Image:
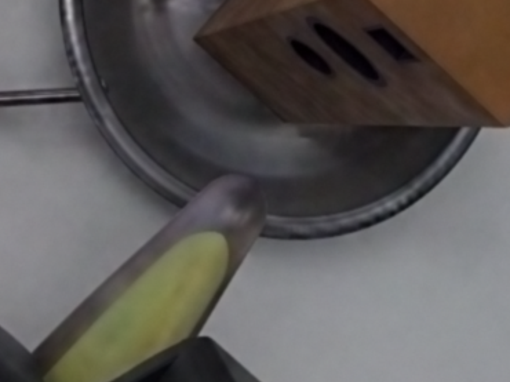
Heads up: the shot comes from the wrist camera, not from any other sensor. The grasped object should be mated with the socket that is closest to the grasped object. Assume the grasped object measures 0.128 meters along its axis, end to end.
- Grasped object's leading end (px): (257,181)
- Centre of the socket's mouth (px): (346,51)
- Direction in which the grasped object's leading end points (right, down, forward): [0.67, -0.70, 0.24]
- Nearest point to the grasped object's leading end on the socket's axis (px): (250,172)
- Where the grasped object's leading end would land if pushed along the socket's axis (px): (351,62)
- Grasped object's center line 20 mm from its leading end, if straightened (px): (172,289)
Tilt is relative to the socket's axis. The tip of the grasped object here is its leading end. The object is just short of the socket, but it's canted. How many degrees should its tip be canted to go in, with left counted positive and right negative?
+3°
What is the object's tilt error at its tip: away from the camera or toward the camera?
The tip is off by 4° toward the camera.
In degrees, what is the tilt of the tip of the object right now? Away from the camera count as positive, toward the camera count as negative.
-4°
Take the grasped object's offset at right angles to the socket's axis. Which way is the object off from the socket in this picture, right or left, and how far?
Right, 2 mm
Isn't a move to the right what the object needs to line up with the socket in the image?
No
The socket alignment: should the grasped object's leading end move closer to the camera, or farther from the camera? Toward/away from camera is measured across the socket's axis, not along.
Closer
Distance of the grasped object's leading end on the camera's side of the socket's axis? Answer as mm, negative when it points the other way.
-3
